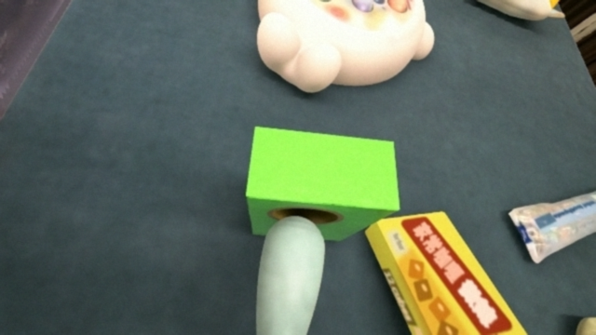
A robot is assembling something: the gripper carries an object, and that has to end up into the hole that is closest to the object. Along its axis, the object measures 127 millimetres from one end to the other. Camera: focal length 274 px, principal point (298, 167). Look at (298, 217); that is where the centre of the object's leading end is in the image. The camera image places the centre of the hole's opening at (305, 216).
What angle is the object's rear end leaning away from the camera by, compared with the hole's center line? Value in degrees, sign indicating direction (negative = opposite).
-8
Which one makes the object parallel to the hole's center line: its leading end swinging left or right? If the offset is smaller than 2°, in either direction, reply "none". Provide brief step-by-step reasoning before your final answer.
Leading end at (298, 217)
50 mm back along its center line: (282, 319)
If it were straight, that would be at (293, 320)
The difference has a component of 10.1 px left
At about 2.12 px/mm, that's 10.1 / 2.12 = 4.8 mm
Its rear end leans asin(4.8 / 50) = 6° that way, so its leading end points right
=> left
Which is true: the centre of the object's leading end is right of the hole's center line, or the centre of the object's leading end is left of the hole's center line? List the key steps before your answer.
Leading end at (298, 217), hole at (305, 216)
Gap along the axis ≈ 0.7 mm
Pushed straight in, it lands at (299, 216)
Its miss has a component of 6.4 px left
Scale that way ≈ 1.8 px/mm
Offset = 6.4 / 1.8 = 3.6 mm
=> left
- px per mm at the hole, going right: 1.8
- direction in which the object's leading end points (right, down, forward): [0.15, -0.85, 0.51]
